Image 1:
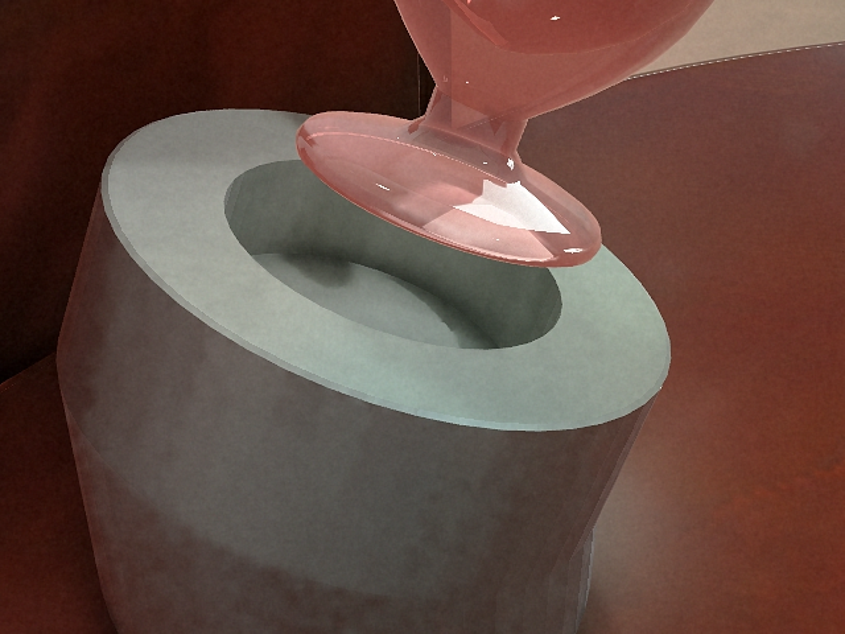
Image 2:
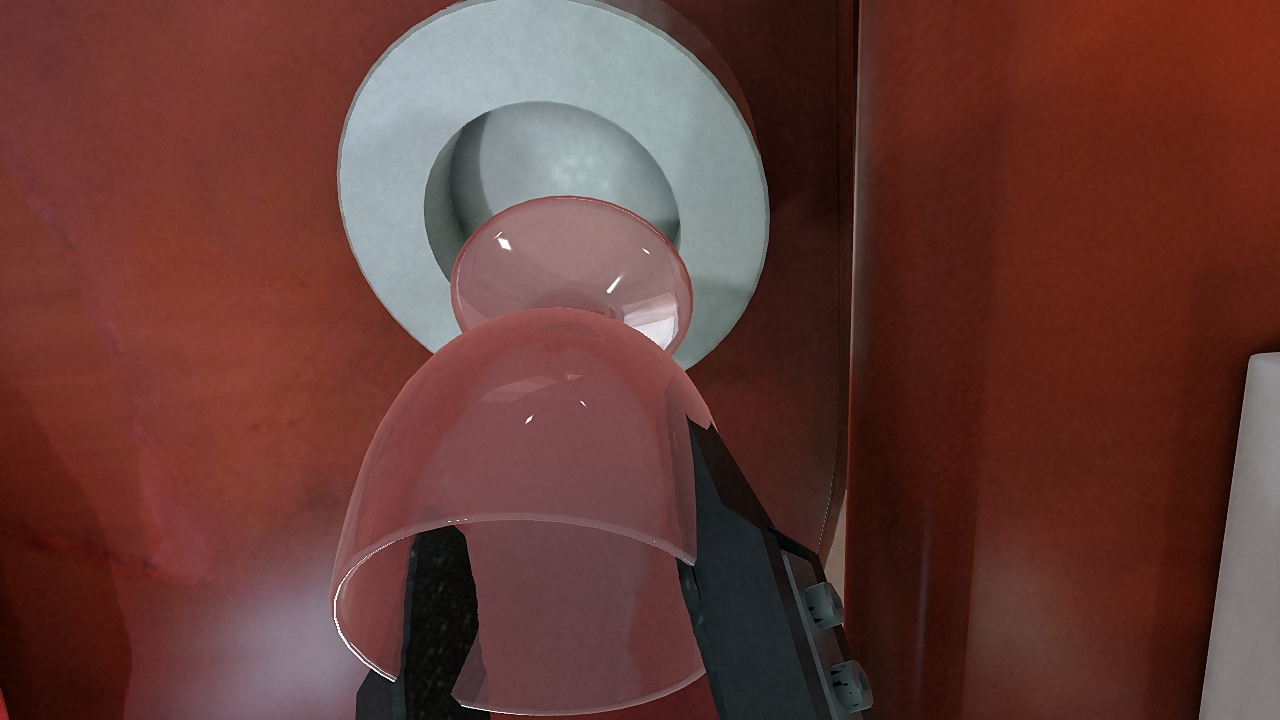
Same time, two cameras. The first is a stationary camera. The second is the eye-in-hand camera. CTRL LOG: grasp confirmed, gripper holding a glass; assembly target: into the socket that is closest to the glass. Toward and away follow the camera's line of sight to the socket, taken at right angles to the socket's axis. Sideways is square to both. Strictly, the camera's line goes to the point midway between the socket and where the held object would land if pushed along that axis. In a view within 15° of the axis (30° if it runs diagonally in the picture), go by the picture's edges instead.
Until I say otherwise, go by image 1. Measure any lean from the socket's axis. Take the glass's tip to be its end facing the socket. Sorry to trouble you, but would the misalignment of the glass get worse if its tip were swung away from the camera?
No
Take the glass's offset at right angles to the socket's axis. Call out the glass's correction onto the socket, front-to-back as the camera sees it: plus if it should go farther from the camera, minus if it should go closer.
-15 mm
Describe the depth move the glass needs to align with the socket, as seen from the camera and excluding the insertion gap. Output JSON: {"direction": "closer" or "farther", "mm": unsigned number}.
{"direction": "closer", "mm": 15}
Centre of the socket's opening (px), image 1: (396, 247)
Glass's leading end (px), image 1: (445, 198)
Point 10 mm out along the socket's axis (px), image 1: (414, 199)
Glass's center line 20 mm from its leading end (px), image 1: (482, 99)
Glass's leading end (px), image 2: (573, 300)
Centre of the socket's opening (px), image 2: (551, 234)
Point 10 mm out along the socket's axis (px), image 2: (544, 252)
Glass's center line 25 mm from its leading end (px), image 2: (566, 365)
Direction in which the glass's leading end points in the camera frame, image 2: [-0.01, -0.65, 0.76]
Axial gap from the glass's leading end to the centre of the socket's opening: 6 mm
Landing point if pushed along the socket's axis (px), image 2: (576, 289)
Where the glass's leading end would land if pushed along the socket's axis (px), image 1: (435, 225)
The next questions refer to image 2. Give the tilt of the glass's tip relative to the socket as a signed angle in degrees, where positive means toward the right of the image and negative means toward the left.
-6°
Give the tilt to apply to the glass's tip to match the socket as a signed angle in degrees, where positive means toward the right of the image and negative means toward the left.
+6°
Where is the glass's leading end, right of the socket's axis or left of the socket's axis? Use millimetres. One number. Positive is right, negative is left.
10
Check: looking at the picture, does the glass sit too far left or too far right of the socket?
Too far right
